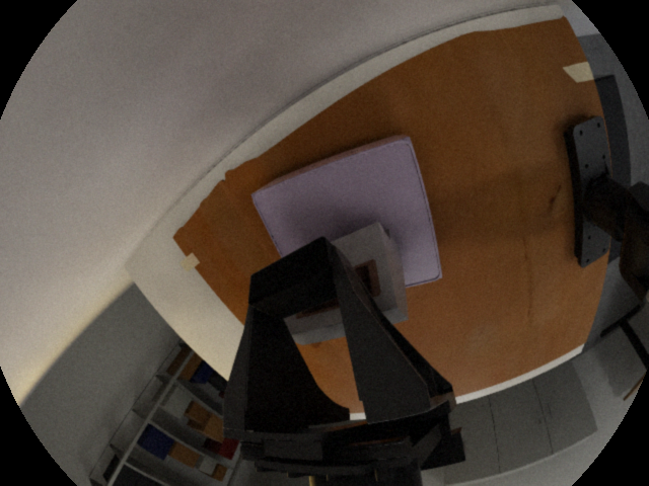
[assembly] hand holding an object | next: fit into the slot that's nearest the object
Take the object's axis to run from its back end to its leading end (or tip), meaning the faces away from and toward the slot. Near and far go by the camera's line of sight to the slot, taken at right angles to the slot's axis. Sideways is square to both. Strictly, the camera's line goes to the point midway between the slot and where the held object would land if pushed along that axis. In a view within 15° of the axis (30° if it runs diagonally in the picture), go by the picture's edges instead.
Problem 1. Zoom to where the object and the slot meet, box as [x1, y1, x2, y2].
[290, 200, 490, 400]
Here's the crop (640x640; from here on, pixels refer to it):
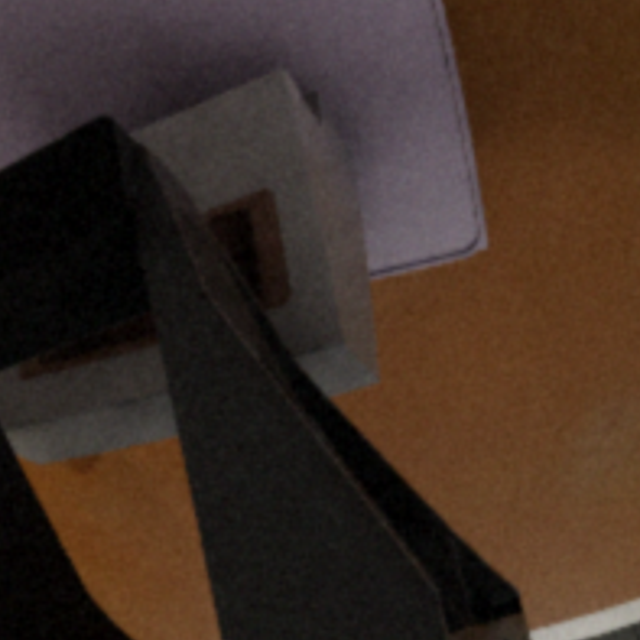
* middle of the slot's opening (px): (140, 290)
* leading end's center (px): (74, 294)
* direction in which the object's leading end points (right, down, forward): [0.55, 0.53, 0.65]
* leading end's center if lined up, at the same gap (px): (68, 234)
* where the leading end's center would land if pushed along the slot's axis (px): (149, 345)
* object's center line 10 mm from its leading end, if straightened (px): (39, 270)
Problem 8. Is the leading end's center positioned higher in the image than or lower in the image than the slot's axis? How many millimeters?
8.1 mm lower
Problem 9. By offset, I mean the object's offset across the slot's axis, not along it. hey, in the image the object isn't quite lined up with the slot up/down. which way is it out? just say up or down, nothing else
down
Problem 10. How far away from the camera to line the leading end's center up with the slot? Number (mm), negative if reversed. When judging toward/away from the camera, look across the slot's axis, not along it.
+10.5
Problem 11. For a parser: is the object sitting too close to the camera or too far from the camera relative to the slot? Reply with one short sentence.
It is too close to the camera.
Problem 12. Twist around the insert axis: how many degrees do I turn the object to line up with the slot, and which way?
5.3°, clockwise
